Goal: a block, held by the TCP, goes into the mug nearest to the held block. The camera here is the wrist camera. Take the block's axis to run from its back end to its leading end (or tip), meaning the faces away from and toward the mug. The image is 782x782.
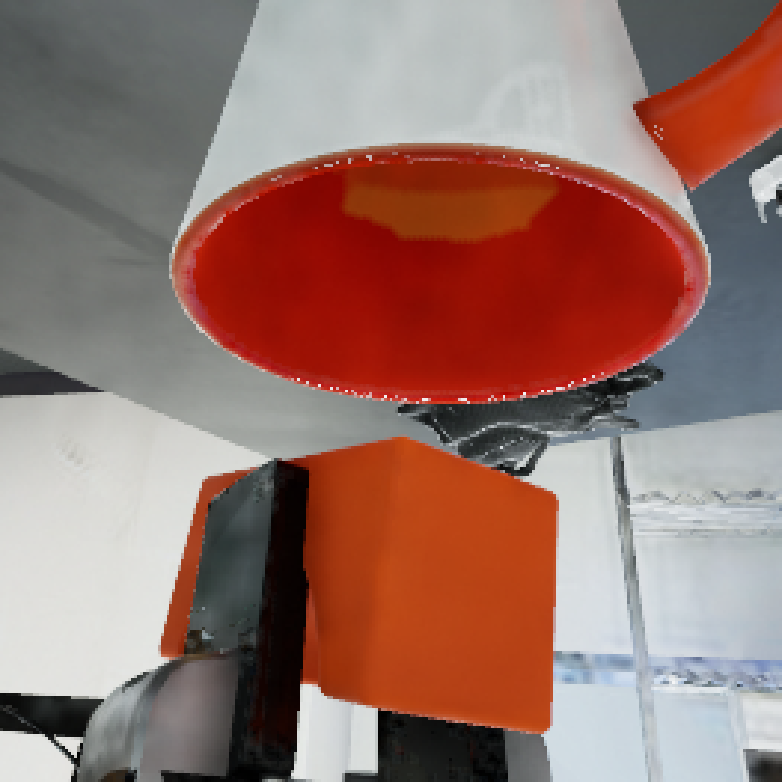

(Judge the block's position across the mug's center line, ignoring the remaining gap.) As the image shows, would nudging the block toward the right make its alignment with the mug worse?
No
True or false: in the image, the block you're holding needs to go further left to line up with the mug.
False
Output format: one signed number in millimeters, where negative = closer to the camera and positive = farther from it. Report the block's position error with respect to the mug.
9
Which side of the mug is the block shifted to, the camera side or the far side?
The far side, 9 mm.
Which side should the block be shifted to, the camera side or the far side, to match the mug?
The camera side, 9 mm.
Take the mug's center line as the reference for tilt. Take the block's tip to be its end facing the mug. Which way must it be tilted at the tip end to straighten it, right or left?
left
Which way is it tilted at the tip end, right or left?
right
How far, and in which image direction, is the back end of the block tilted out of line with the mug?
6.4° to the left
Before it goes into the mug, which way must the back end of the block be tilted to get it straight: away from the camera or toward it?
The back end must be tilted 2.9° toward the camera.
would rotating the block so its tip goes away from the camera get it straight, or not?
yes
